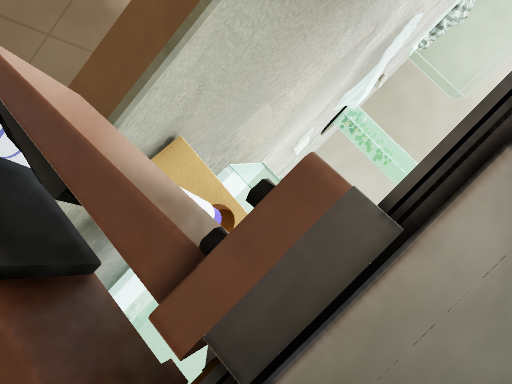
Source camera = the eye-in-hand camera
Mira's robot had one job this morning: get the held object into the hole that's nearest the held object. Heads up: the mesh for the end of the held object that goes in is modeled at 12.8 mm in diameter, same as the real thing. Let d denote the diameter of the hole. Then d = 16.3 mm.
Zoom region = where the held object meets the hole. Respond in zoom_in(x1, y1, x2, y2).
zoom_in(160, 180, 260, 280)
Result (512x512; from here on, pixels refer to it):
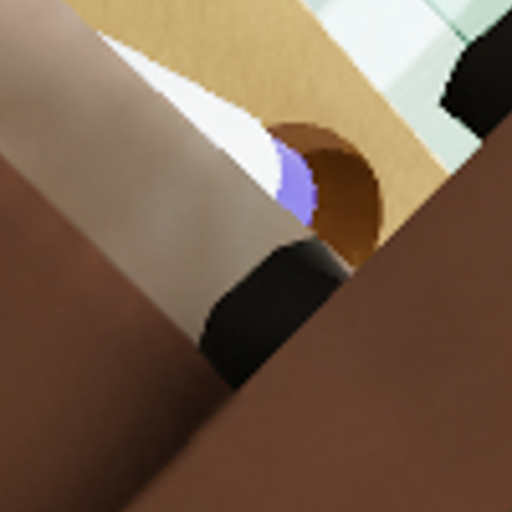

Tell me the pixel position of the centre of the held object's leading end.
(258, 205)

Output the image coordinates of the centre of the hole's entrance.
(293, 212)

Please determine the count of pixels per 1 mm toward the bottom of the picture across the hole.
11.1

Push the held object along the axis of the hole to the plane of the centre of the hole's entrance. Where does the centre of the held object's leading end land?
(270, 208)

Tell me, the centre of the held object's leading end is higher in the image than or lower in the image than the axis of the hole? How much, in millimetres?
higher, 0.4 mm

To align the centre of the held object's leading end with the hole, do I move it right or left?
right

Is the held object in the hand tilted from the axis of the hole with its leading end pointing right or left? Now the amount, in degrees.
Hard to tell from this view: probably between 50° left and 31° right. I'd look again from closer, or from another side.

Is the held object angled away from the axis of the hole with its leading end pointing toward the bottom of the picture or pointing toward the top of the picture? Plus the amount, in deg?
Unclear from this view: somewhere between 59° up and 23° down. I'd look again from closer, or from another side.
